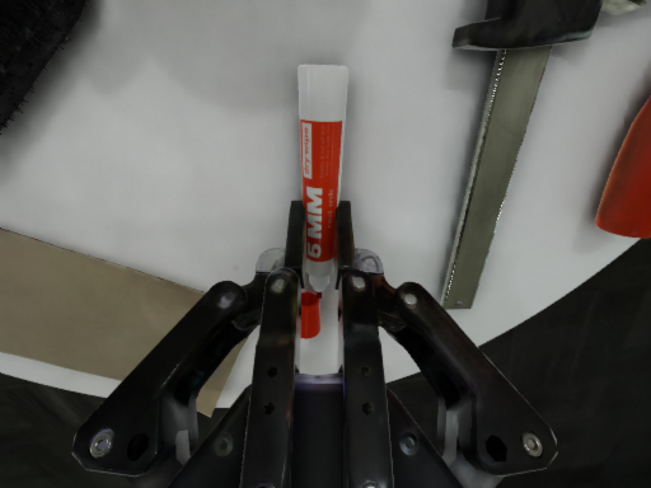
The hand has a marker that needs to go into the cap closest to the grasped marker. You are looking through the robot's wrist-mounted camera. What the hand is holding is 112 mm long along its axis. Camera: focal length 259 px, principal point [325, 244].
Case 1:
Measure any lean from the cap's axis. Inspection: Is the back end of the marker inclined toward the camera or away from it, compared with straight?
The back end is inclined 5° toward the camera.
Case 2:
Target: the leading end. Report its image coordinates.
[319, 296]
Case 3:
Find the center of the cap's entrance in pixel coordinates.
[307, 299]
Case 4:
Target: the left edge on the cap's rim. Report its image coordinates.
[296, 298]
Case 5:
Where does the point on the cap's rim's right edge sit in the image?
[317, 299]
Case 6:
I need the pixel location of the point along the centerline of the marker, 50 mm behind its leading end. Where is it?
[320, 220]
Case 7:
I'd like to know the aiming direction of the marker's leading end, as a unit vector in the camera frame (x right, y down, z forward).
[-0.03, 0.84, 0.54]
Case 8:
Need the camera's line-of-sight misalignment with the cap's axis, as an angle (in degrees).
51°
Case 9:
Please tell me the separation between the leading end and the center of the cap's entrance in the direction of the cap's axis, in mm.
3 mm
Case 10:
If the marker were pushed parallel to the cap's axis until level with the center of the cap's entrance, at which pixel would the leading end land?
[318, 301]
